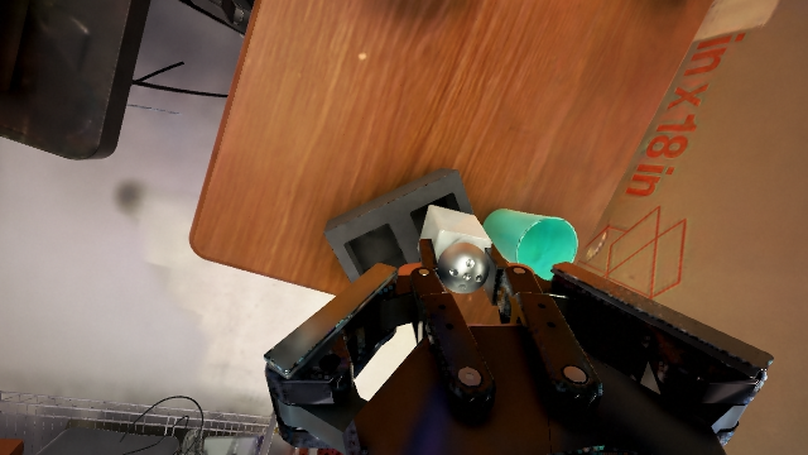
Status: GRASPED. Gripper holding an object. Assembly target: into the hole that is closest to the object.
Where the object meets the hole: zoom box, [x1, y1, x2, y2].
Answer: [330, 150, 550, 370]
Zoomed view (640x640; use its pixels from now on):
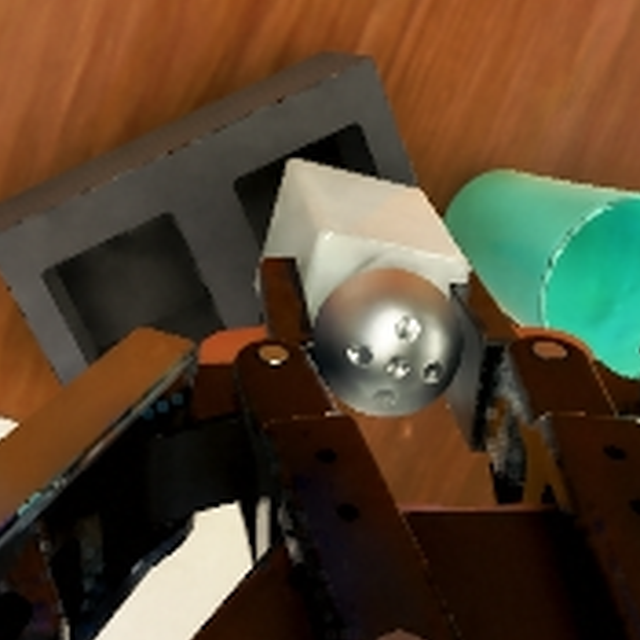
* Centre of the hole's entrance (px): (320, 213)
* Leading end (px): (337, 239)
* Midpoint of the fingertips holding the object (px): (359, 298)
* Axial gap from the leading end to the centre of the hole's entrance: 6.4 mm
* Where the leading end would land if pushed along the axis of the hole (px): (329, 233)
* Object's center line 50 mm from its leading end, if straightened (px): (421, 304)

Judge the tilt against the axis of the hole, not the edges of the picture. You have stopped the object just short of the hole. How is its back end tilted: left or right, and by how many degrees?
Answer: Left, 12°

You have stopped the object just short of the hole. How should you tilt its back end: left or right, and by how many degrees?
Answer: Right, 12°

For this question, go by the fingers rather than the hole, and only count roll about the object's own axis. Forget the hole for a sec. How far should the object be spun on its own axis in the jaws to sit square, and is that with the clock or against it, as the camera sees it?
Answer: 15 degrees against the clock

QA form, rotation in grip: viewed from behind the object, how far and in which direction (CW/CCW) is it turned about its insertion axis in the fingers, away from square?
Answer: 15° CW

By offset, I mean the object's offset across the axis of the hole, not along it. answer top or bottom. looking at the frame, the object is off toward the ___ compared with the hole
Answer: bottom

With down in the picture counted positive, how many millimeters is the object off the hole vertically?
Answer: 5.3 mm
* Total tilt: 12°
